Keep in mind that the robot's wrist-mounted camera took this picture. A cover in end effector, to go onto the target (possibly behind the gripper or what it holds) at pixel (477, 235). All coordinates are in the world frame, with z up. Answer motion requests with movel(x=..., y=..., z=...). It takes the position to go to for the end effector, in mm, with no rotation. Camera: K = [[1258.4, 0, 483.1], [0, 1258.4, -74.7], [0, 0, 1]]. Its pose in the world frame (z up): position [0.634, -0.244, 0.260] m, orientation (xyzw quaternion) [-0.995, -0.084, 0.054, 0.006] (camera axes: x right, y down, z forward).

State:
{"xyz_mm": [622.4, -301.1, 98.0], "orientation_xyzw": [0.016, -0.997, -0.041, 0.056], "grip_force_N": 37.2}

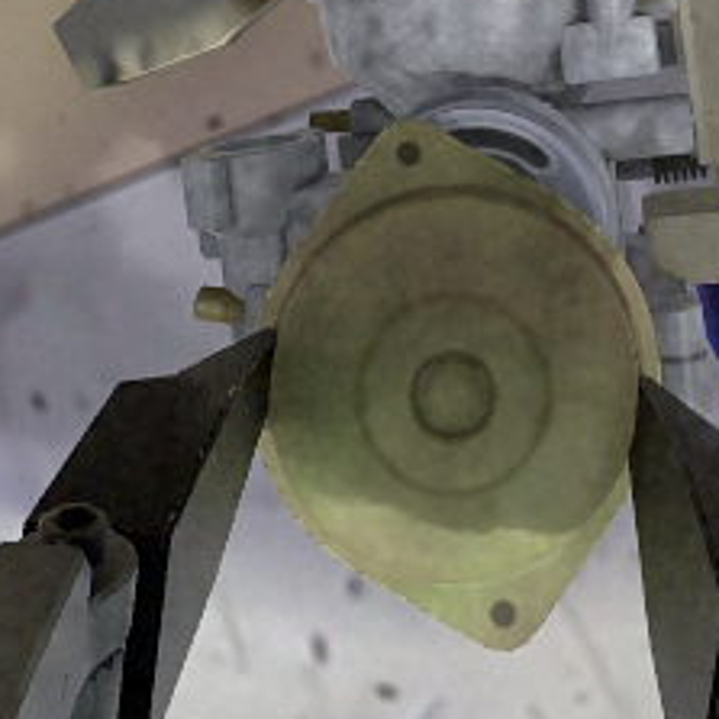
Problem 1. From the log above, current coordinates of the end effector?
[622.4, -301.1, 98.0]
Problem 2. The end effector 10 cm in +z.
movel(x=622.4, y=-301.1, z=198.0)
